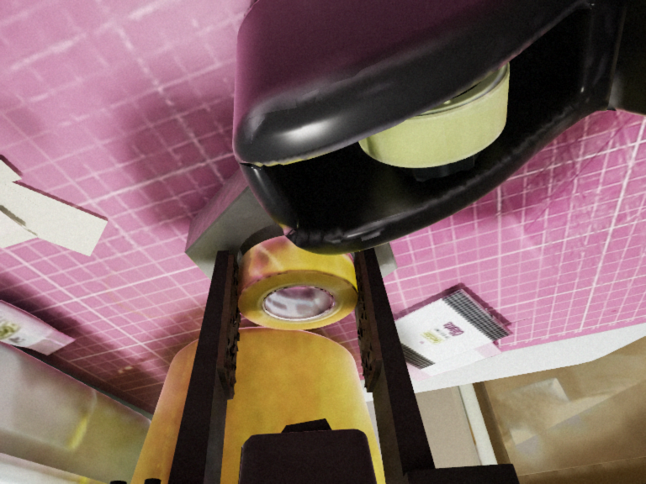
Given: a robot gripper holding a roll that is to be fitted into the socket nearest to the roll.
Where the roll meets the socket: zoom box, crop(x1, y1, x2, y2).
crop(180, 120, 430, 370)
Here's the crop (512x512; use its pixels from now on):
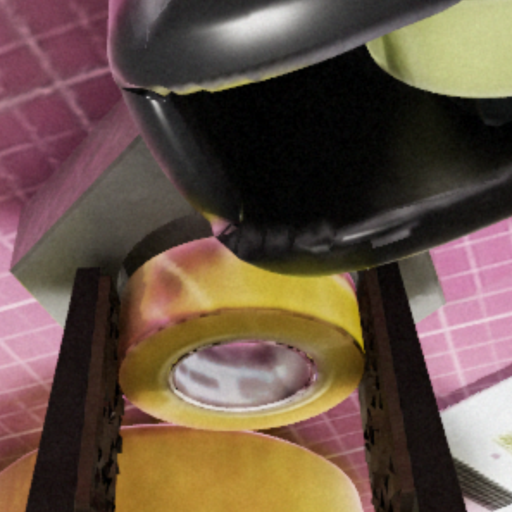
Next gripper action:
Tilt the roll's back end 5° toward the camera, pivoting on its leading end. Move the roll 2.3 mm away from the camera. Then guide it straight in.
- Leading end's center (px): (239, 304)
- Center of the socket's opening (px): (238, 290)
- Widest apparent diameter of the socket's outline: 240 px
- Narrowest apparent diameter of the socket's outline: 150 px
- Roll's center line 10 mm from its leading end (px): (241, 349)
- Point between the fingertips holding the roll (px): (239, 311)
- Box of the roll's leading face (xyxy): [121, 233, 355, 362]
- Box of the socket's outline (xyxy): [117, 207, 357, 358]
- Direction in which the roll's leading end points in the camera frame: [-0.07, -0.80, 0.59]
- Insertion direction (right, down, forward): [-0.07, -0.75, 0.66]
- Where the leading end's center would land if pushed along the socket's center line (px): (238, 283)
